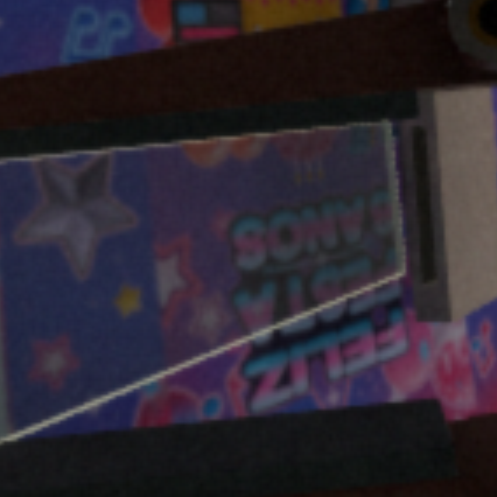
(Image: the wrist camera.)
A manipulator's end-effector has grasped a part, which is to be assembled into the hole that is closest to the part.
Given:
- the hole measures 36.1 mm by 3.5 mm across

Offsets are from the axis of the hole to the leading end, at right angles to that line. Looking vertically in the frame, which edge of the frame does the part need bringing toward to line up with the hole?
The bottom edge
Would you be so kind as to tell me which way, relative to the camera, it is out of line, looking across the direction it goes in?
Away from the camera
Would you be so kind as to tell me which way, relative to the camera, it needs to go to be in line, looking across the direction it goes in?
Toward the camera
